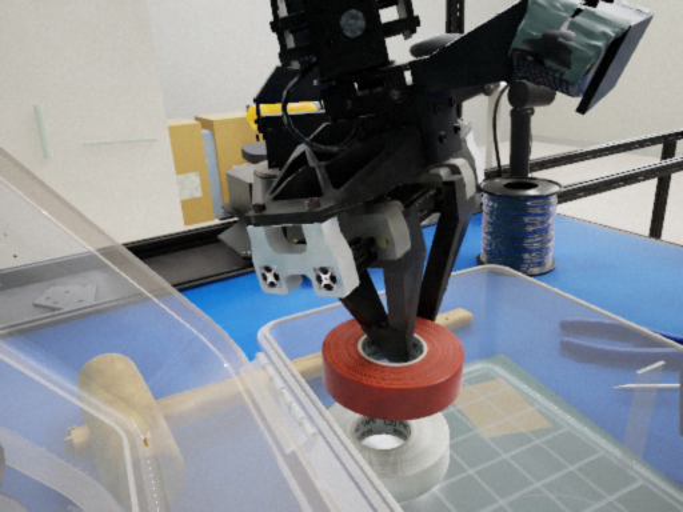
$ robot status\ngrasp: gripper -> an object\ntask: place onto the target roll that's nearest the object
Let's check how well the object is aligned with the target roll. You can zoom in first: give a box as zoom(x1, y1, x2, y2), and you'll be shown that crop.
zoom(280, 192, 600, 512)
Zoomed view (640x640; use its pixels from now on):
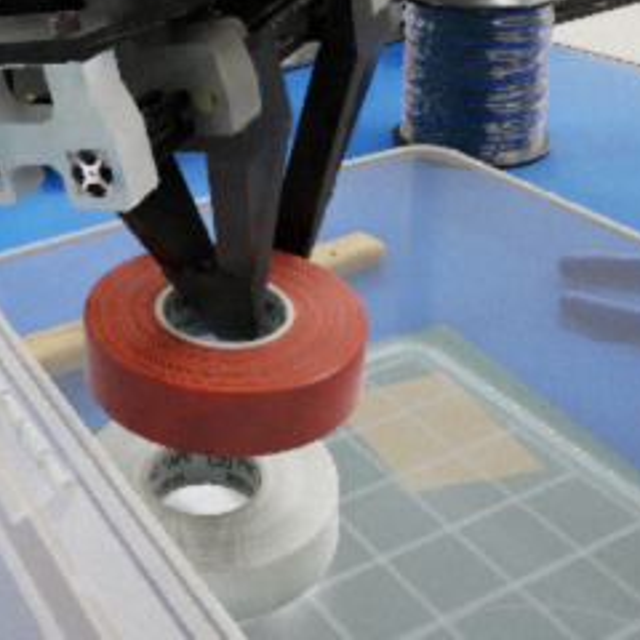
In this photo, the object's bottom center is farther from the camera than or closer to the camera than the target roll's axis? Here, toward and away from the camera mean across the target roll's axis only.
closer
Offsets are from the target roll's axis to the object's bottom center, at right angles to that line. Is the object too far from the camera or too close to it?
Too close to the camera, by 2 mm.
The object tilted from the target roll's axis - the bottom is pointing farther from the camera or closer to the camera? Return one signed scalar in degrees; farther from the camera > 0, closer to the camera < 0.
1
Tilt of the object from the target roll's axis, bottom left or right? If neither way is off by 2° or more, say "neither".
left
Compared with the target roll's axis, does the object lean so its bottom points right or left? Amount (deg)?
left, 3°
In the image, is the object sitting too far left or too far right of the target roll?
Right
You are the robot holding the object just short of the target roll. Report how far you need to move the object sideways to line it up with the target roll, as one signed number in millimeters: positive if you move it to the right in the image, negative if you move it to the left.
-6 mm
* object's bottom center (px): [222, 367]
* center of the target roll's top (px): [204, 474]
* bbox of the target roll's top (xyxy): [71, 395, 338, 572]
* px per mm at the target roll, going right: 3.6
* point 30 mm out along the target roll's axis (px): [201, 382]
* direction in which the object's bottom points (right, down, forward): [0.01, 0.93, 0.37]
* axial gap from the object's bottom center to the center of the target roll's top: 35 mm
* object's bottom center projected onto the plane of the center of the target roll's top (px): [225, 478]
